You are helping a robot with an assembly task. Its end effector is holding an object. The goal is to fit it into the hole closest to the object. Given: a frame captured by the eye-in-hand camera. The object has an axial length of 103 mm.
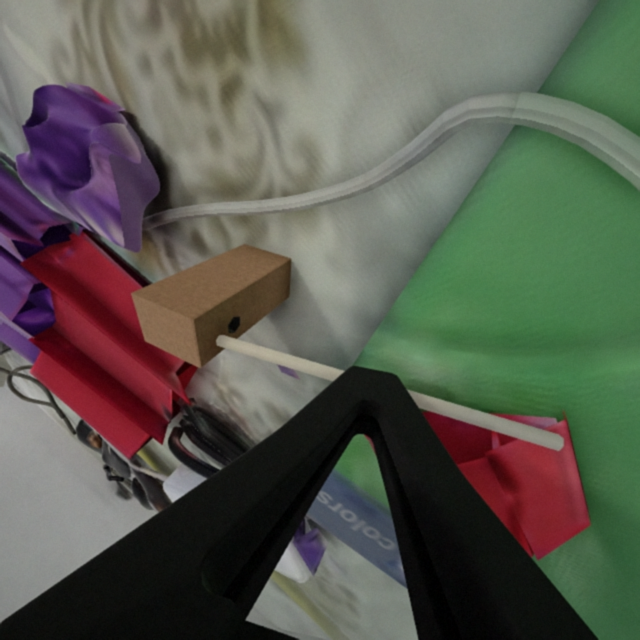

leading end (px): x=218, y=339
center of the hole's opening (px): x=234, y=324
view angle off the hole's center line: 58 deg
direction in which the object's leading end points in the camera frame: [-0.94, -0.24, 0.25]
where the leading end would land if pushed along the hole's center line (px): x=217, y=339
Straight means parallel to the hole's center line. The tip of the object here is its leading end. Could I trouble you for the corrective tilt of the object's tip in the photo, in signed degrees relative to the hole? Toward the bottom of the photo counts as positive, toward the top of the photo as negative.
-6°
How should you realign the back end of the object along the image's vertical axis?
Tilt it down
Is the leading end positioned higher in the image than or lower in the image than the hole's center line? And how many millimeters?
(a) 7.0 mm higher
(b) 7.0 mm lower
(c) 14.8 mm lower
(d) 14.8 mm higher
b
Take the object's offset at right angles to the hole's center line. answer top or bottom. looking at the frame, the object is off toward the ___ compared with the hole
bottom
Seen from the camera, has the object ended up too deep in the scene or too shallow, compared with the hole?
Too shallow
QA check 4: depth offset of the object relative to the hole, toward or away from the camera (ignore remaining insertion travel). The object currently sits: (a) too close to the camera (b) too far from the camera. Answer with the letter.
a
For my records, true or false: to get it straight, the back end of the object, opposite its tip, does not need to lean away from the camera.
True
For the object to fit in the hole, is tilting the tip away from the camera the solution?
Yes
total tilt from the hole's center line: 6 deg
